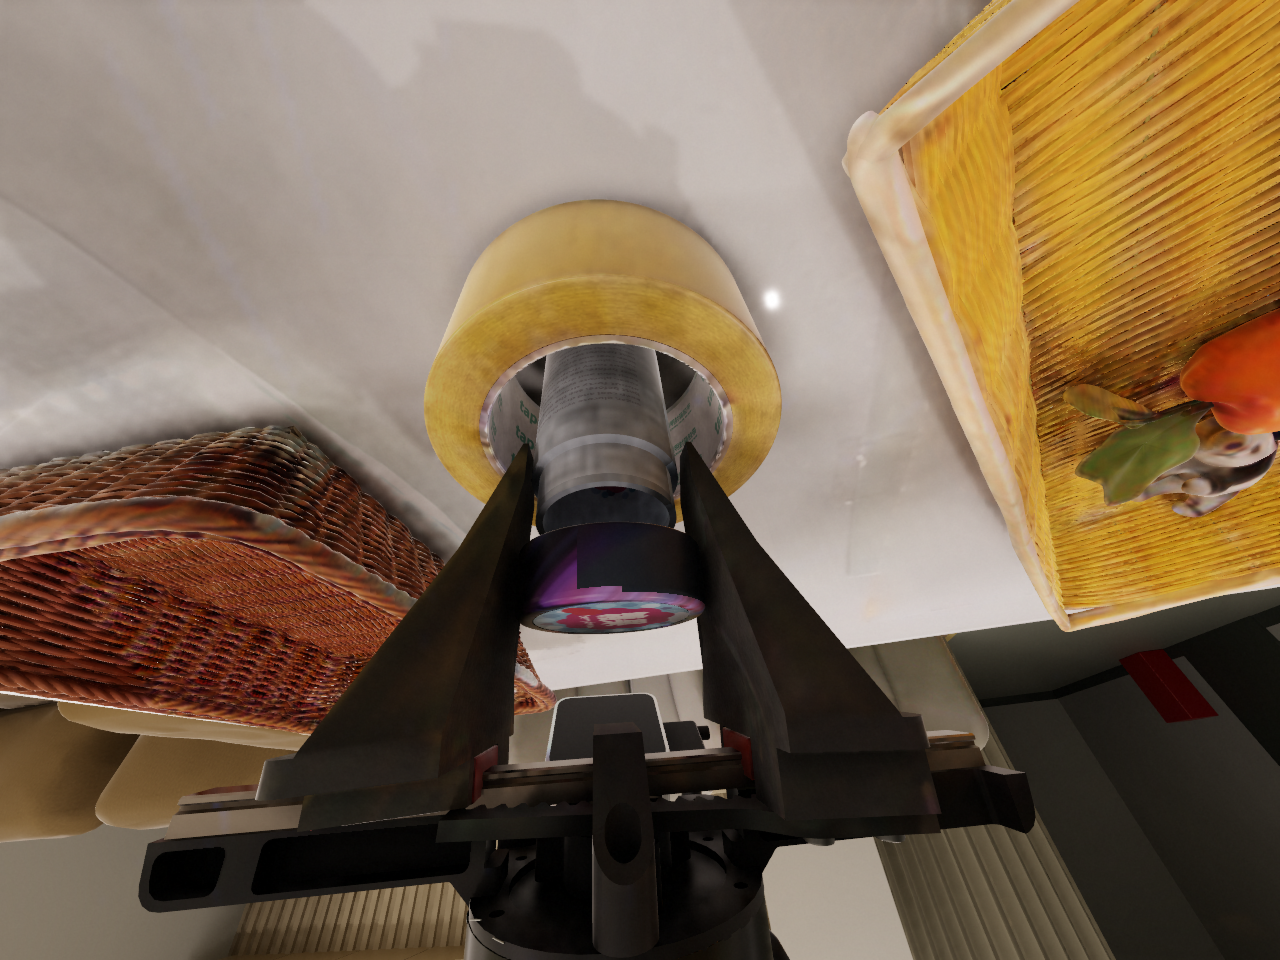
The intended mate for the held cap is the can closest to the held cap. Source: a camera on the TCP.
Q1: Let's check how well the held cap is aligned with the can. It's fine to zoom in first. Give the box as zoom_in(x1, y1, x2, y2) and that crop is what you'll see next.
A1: zoom_in(420, 380, 700, 660)
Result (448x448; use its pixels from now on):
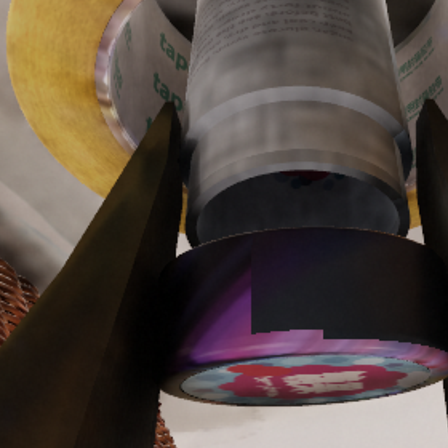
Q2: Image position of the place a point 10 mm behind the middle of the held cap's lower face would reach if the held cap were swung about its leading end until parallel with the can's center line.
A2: (306, 335)
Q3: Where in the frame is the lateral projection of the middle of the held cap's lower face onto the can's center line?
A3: (300, 271)
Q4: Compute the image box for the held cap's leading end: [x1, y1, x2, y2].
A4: [159, 225, 445, 320]
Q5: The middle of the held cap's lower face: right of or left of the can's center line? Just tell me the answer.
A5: Right
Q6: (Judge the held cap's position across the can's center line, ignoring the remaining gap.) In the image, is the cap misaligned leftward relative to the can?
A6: No
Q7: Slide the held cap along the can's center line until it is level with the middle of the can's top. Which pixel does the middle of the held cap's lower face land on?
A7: (303, 242)
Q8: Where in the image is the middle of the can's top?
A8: (299, 231)
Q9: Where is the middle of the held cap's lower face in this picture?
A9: (304, 281)
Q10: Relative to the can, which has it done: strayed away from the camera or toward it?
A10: away
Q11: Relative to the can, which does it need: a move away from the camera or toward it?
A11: toward
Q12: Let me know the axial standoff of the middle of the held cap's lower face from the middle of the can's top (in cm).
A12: 0.80
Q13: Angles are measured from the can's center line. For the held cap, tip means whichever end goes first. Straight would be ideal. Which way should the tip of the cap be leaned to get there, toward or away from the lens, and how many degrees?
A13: Away from the lens, 10°
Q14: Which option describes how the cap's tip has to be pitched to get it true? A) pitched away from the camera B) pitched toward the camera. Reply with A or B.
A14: A
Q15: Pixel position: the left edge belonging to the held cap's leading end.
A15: (161, 287)
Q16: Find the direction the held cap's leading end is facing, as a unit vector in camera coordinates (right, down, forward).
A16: [-0.06, -0.87, 0.48]
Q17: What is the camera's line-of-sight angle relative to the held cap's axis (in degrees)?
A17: 71
